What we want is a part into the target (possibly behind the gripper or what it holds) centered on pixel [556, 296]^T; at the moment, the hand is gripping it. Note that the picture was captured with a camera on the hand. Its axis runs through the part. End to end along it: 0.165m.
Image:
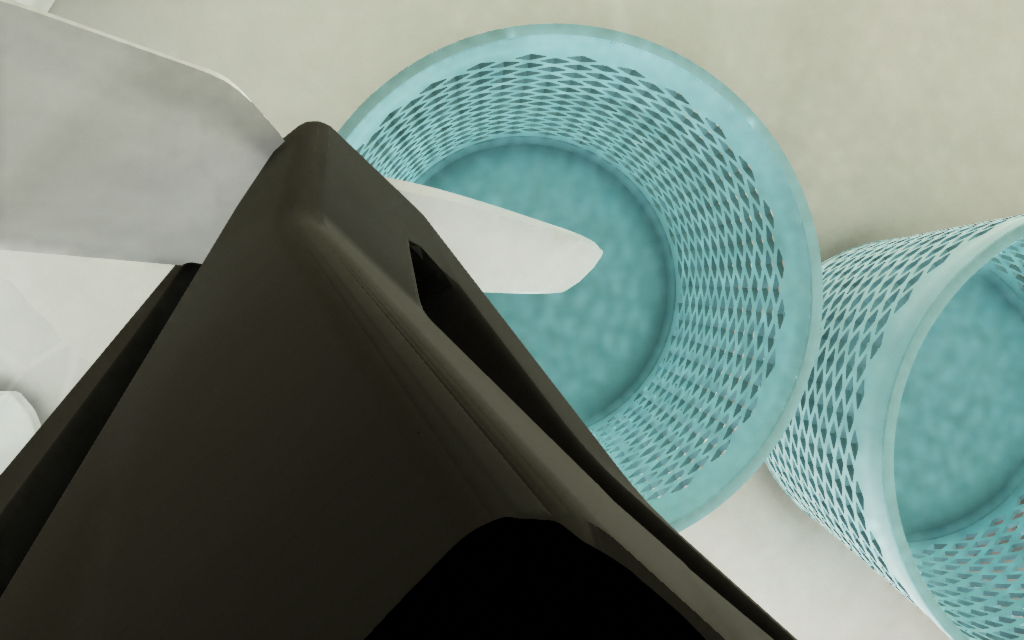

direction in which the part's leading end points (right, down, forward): [0.35, 0.01, 0.94]
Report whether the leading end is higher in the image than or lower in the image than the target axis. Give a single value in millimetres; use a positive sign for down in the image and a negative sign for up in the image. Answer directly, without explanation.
-4.5
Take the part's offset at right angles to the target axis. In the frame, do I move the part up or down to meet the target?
down
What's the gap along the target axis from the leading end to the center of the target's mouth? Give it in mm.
Can't tell exactly from nearly end-on: roughly 3 to 22 mm. A side view would settle it.
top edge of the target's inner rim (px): (556, 34)
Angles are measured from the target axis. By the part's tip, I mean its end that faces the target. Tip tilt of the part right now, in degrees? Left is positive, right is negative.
-23°
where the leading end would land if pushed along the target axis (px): (575, 269)
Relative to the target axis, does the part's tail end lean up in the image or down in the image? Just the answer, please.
up
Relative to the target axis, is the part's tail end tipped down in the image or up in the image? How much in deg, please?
3° up
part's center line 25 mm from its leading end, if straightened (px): (603, 267)
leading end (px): (583, 268)
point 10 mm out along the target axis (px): (561, 297)
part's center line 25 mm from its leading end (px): (530, 258)
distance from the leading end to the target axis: 5.5 mm
